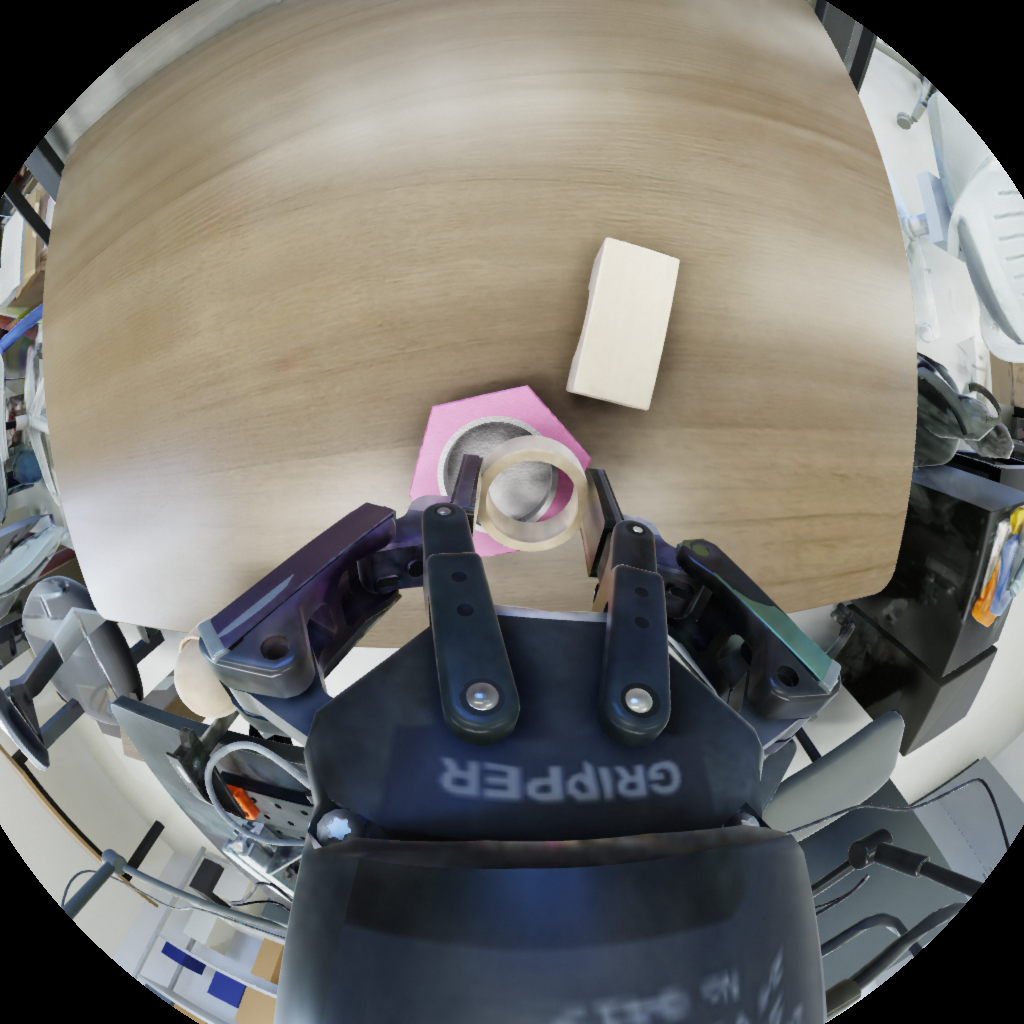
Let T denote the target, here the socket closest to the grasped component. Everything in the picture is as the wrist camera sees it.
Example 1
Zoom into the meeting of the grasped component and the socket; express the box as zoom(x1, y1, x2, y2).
zoom(450, 340, 740, 630)
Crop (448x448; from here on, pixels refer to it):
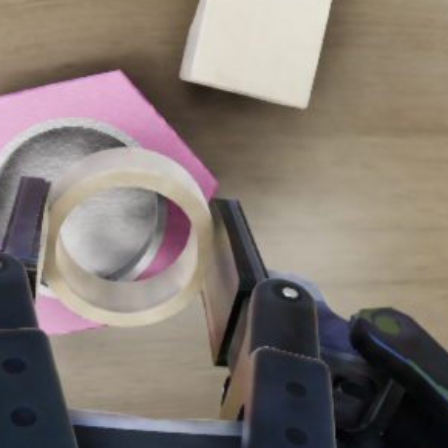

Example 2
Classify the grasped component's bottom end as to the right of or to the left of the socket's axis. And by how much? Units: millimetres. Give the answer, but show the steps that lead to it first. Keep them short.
Leading end at (125, 225), socket at (73, 211)
Gap along the axis ≈ 5.2 mm
Pushed straight in, it lands at (125, 220)
Its miss has a component of 52.6 px to the right
Scale that way ≈ 3.93 px/mm
Offset = 52.6 / 3.93 = 13.4 mm
Answer: right, 13.4 mm

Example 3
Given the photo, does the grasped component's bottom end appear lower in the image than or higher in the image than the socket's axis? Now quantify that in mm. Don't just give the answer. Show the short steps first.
Leading end at (125, 225), socket at (73, 211)
Gap along the axis ≈ 5.2 mm
Pushed straight in, it lands at (125, 220)
Its miss has a component of 8.3 px toward the bottom of the picture
Scale that way ≈ 3.84 px/mm
Offset = 8.3 / 3.84 = 2.2 mm
Answer: lower, 2.2 mm

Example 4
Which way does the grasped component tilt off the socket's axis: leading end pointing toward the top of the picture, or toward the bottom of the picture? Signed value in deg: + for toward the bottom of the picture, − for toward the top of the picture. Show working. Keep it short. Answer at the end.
Leading end at (125, 225)
10 mm back along its center line: (126, 243)
If it were straight, that would be at (125, 235)
The difference has a component of 9.0 px toward the bottom of the picture
At about 4.17 px/mm, that's 9.0 / 4.17 = 2.2 mm
Its rear end leans asin(2.2 / 10) = 13° that way, so its leading end points toward the top of the picture
Answer: -13
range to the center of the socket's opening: 16.3 cm
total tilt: 12°
